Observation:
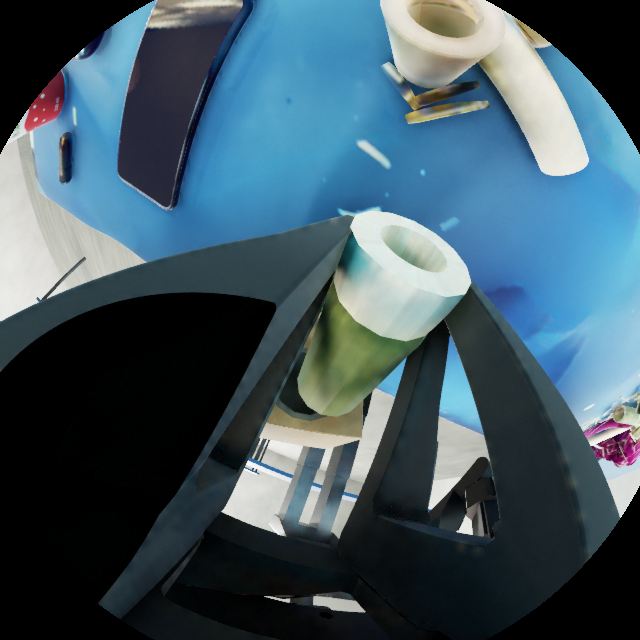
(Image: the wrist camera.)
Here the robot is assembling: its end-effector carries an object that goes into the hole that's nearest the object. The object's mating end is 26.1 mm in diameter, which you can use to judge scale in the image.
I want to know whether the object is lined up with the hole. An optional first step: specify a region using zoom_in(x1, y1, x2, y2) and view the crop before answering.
zoom_in(200, 180, 530, 510)
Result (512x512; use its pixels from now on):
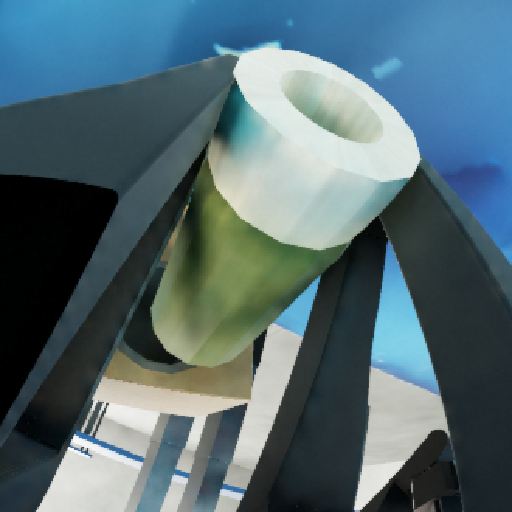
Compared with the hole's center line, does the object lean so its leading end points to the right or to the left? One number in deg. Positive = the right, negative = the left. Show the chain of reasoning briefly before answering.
Leading end at [202, 317]
50 mm back along its center line: [289, 177]
If it were straight, that would be at [329, 200]
The difference has a component of 35.5 px to the left
At about 5.53 px/mm, that's 35.5 / 5.53 = 6.4 mm
Its tail end leans asin(6.4 / 50) = 7° that way, so its leading end points to the right
Answer: 7
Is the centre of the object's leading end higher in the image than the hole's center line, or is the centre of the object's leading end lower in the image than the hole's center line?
lower
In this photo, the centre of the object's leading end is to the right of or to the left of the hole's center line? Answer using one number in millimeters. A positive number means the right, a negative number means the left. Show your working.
Leading end at [202, 317], hole at [164, 313]
Gap along the axis ≈ 8.3 mm
Pushed straight in, it lands at [190, 327]
Its miss has a component of 26.2 px to the right
Scale that way ≈ 3.6 px/mm
Offset = 26.2 / 3.6 = 7.3 mm
Answer: 7.3
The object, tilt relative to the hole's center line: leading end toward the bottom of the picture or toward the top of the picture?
down
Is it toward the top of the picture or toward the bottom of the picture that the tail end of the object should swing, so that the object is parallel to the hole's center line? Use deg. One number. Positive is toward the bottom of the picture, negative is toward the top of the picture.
3
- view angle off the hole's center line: 27°
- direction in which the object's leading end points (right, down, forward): [-0.23, 0.61, 0.76]
